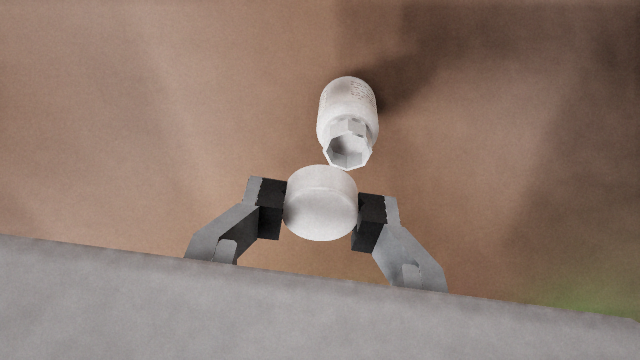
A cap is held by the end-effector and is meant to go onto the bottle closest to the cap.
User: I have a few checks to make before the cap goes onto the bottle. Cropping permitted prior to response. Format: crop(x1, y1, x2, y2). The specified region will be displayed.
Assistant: crop(270, 50, 440, 220)
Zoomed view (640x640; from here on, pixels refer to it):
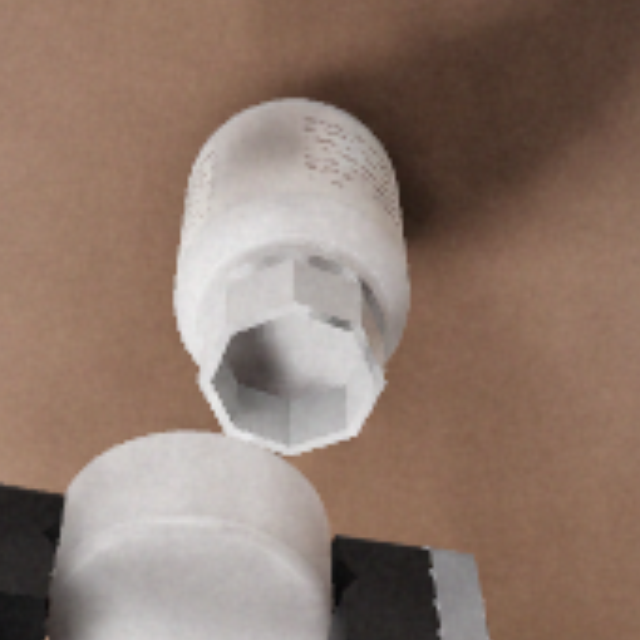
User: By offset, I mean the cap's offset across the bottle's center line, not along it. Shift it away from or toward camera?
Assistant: Away
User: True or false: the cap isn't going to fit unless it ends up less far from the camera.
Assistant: False
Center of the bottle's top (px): [291, 382]
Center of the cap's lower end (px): [193, 534]
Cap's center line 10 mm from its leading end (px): [188, 601]
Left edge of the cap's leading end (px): [58, 529]
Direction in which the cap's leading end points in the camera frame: [0.05, -0.66, 0.75]
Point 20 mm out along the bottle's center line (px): [292, 480]
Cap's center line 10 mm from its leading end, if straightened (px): [187, 599]
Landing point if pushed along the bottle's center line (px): [208, 355]
